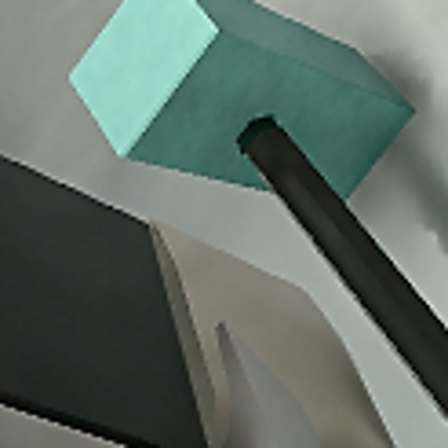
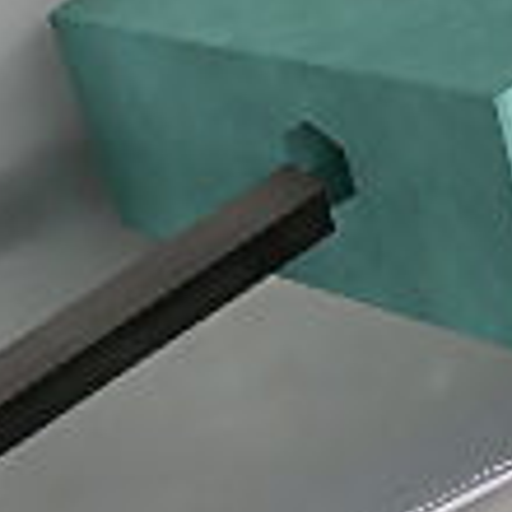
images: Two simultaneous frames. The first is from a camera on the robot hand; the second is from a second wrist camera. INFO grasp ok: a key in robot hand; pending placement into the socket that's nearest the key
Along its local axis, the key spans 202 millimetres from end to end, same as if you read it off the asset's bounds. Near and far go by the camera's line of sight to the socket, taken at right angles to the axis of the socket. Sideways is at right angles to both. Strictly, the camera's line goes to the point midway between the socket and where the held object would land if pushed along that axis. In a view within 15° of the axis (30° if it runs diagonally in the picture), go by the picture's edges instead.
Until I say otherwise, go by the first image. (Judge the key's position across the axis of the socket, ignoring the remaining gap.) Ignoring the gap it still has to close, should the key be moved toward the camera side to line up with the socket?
No
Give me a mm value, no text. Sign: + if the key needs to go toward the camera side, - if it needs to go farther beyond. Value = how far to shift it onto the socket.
-3
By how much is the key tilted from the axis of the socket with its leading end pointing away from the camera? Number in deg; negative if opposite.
1
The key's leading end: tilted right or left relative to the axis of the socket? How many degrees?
0 deg
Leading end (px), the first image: [265, 145]
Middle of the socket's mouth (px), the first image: [257, 134]
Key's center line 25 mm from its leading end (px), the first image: [344, 243]
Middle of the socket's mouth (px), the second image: [319, 164]
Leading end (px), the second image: [301, 202]
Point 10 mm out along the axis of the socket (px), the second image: [240, 216]
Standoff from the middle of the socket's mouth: 0.005 m
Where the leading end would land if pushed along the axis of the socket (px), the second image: [340, 177]
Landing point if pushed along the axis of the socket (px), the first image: [252, 128]
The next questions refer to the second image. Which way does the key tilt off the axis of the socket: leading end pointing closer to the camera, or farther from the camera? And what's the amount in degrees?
0 deg
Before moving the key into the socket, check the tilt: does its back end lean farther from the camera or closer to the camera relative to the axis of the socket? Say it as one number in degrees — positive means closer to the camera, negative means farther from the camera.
0
